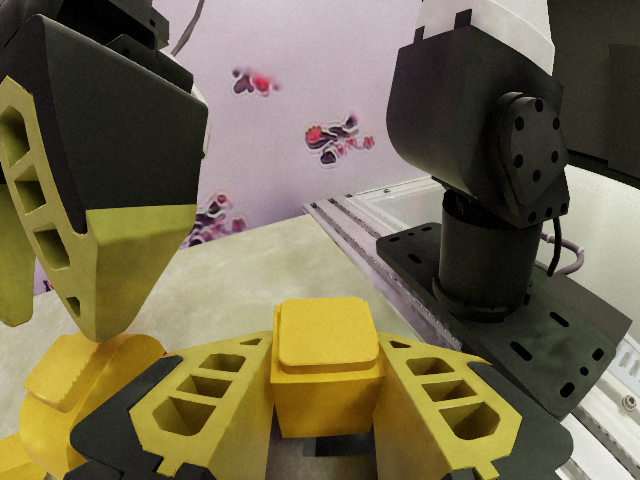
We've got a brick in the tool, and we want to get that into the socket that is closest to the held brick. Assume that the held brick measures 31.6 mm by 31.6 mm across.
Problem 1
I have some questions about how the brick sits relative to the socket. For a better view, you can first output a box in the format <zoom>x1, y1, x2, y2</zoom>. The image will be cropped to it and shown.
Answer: <zoom>190, 230, 440, 480</zoom>
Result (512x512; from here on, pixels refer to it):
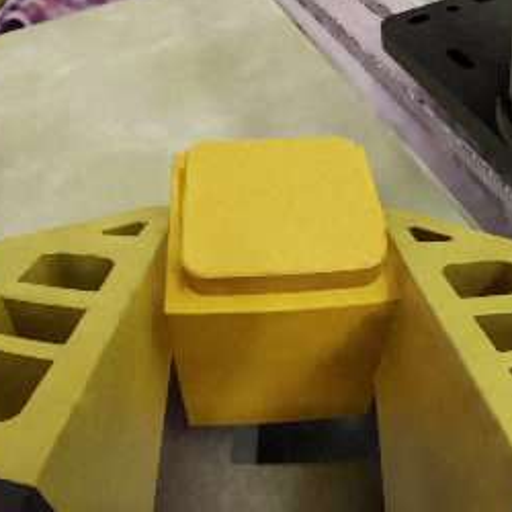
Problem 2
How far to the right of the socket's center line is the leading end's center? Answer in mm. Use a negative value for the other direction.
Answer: -7.4
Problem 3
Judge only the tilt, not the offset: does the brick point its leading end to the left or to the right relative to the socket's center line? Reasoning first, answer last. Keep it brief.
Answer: Leading end at (272, 350)
30 mm back along its center line: (276, 256)
If it were straight, that would be at (244, 253)
The difference has a component of 30.4 px to the right
At about 6.44 px/mm, that's 30.4 / 6.44 = 4.7 mm
Its tail end leans asin(4.7 / 30) = 9° that way, so its leading end points to the left
So: Left
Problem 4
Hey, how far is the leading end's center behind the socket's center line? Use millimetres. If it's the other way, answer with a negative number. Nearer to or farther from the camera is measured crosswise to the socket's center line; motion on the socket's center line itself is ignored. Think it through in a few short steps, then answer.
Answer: Leading end at (272, 350), socket at (321, 385)
Gap along the axis ≈ 3.1 mm
Pushed straight in, it lands at (274, 357)
Its miss has a component of 37.7 px away from the viewer
Scale that way ≈ 4.33 px/mm
Offset = 37.7 / 4.33 = 8.7 mm
So: 8.7
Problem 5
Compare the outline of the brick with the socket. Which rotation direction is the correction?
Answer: Clockwise
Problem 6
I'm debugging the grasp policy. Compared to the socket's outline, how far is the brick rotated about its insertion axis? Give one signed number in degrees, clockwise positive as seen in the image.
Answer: -6°
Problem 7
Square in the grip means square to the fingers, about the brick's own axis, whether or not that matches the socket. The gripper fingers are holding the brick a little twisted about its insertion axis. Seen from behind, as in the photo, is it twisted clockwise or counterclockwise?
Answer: Counterclockwise
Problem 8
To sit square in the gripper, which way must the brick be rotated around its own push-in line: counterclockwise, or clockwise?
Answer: It must be rotated clockwise, by 5 degrees.
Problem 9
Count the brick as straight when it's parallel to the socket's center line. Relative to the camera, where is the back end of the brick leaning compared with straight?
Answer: Toward the camera
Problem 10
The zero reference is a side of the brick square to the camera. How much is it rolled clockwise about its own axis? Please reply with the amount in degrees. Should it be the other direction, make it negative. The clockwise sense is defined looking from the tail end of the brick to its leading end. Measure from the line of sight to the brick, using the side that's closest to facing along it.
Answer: -6
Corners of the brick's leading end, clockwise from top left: (190, 288), (341, 281), (367, 414), (189, 425)
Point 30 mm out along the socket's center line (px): (304, 297)
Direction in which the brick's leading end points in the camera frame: [-0.01, 0.88, 0.48]
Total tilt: 10°
